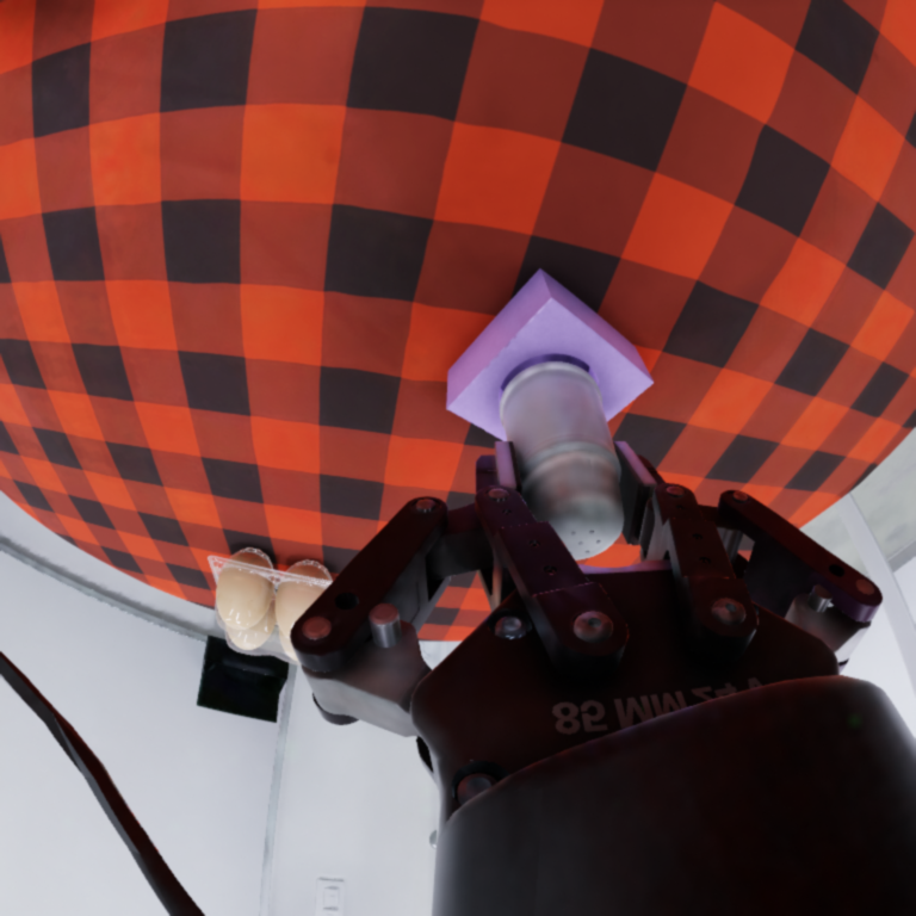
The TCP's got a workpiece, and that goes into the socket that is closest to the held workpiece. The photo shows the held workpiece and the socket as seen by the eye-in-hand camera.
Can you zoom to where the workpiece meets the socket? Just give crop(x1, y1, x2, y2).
crop(400, 220, 790, 610)
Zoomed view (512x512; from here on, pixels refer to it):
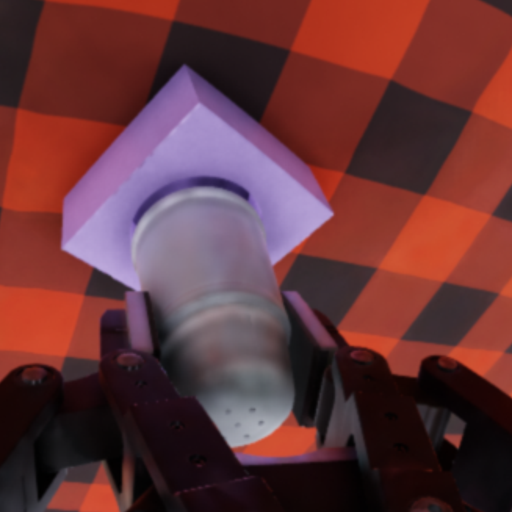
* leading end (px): (198,245)
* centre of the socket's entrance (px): (197,233)
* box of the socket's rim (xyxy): [129, 176, 262, 282]
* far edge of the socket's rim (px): (208,281)
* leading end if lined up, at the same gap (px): (199,243)
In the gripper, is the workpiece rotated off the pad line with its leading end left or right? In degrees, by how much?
0°
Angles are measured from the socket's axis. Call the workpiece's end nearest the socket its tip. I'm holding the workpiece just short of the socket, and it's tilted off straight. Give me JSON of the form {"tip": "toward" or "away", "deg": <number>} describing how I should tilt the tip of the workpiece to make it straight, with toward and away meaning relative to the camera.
{"tip": "toward", "deg": 5}
